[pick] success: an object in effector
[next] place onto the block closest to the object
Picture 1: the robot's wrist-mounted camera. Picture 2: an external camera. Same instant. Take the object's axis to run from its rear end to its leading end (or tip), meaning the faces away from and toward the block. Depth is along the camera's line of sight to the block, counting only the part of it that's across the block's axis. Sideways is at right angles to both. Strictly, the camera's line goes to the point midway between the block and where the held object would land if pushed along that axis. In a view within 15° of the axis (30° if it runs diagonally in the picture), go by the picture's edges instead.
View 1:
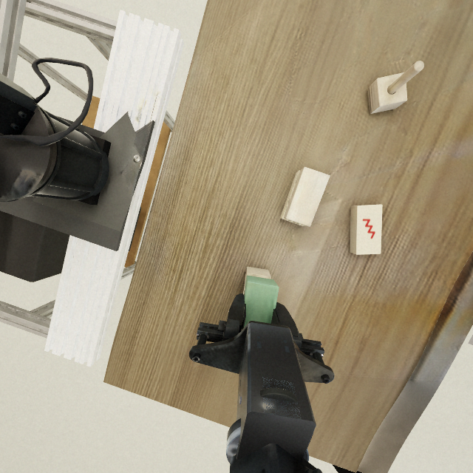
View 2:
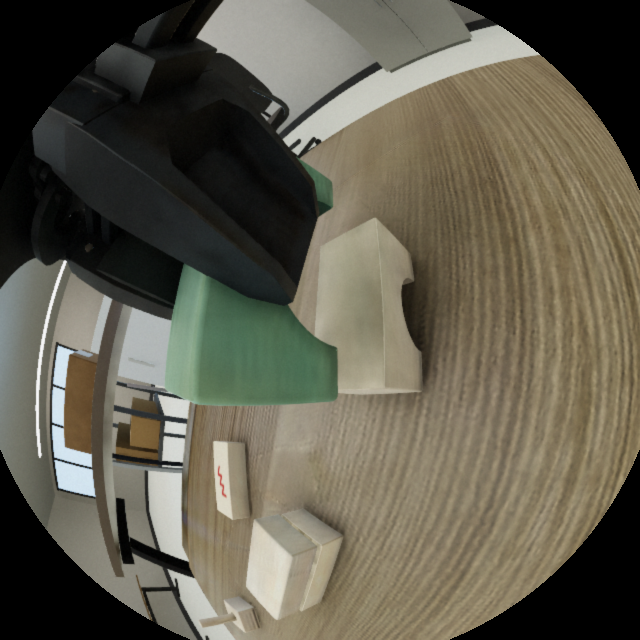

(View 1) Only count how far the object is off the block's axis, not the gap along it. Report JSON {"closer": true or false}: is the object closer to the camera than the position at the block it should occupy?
{"closer": true}
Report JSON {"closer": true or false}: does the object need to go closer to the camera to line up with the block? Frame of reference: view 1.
{"closer": false}
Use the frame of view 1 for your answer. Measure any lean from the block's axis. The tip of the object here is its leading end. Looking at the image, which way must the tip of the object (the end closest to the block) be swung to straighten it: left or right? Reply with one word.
right
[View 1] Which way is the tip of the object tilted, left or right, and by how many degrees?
Left, 2 degrees
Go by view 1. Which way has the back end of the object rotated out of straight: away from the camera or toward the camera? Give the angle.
Toward the camera, 5°
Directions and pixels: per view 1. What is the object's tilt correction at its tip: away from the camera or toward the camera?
The tip needs 5° toward the camera.
